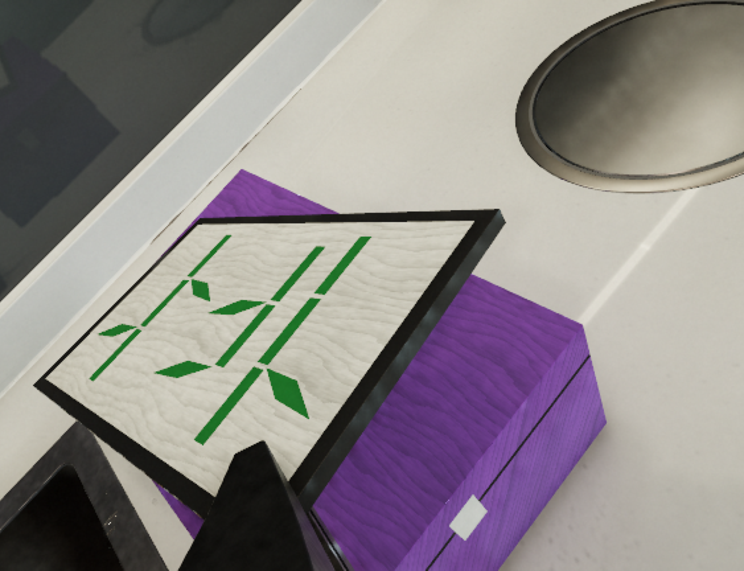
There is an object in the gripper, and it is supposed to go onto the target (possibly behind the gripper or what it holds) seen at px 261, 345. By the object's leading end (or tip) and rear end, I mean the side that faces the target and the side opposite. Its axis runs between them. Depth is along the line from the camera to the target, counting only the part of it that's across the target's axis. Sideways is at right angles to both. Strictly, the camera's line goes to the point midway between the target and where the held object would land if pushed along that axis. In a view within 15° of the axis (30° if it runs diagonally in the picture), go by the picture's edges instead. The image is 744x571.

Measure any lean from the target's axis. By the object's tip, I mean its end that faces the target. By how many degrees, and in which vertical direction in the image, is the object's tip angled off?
7° down
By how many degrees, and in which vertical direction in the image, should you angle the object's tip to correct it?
7° up
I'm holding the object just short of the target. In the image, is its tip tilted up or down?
Down
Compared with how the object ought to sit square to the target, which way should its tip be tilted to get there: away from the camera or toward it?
Away from the camera
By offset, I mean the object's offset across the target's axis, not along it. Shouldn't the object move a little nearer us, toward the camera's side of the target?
No
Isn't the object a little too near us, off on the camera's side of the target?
Yes
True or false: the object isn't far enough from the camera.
True
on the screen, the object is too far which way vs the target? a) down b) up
a
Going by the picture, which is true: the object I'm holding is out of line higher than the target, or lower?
lower
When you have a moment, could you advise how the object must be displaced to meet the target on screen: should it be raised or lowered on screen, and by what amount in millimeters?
Raised, 4.6 mm
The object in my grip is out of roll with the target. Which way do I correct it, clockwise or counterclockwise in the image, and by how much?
Clockwise, by 12°.
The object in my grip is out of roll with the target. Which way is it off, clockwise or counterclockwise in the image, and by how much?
Counterclockwise, by 12°.
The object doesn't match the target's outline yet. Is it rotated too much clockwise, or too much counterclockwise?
It's rotated too much counterclockwise.
